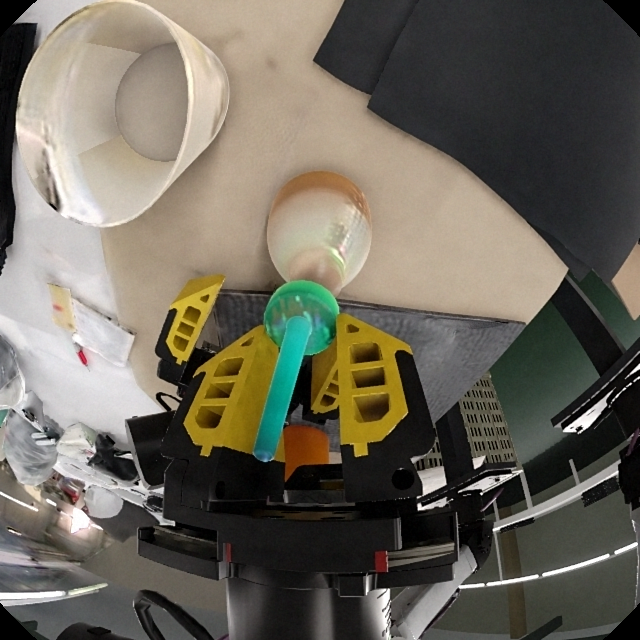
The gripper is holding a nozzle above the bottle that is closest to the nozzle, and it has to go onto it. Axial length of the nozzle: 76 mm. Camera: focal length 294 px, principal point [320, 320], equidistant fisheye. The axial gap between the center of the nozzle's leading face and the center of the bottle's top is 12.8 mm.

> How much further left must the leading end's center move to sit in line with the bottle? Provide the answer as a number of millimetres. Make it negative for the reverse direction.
-4.6
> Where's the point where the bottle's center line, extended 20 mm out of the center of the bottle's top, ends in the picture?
[314, 312]
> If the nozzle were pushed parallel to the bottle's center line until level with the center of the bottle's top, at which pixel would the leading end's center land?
[305, 294]
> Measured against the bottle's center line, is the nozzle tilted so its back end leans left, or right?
left
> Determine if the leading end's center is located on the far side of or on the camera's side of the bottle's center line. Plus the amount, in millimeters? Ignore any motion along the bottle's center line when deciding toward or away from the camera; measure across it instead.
6.6 mm to the far side
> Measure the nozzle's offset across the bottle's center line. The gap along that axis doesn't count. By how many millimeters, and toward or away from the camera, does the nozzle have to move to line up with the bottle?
6.6 mm toward the camera.
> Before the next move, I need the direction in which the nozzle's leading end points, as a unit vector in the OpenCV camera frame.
[0.11, -0.50, 0.86]
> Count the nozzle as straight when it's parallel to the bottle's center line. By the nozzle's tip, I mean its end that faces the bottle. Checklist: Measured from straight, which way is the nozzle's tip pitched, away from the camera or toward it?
The tip is pitched 12° away from the camera.
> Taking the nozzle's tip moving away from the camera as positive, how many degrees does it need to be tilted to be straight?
-12°
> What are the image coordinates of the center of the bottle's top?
[316, 284]
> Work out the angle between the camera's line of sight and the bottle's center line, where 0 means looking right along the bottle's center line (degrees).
36
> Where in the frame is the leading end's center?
[304, 312]
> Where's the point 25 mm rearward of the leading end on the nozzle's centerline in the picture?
[293, 344]
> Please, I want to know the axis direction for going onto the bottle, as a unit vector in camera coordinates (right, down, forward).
[0.02, -0.68, 0.74]
